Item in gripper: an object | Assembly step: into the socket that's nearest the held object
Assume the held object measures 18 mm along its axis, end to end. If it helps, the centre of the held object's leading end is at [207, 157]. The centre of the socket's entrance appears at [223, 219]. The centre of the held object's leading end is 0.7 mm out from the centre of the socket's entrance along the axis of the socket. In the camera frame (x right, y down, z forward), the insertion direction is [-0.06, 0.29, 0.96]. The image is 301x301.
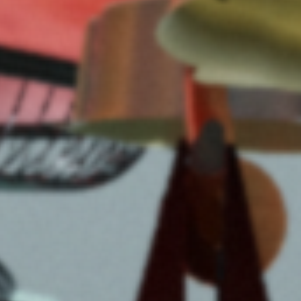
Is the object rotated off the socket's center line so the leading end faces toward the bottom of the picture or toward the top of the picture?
Down

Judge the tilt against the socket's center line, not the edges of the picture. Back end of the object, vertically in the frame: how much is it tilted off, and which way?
7°, up

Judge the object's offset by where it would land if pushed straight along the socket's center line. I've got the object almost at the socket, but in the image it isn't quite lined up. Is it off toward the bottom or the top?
top

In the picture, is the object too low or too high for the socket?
It's too high in the picture.

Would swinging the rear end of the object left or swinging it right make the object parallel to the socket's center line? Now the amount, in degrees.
Right, 2°
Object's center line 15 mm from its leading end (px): [211, 136]
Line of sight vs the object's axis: 11°
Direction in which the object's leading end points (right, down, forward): [-0.03, 0.40, 0.92]
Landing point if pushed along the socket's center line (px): [207, 157]
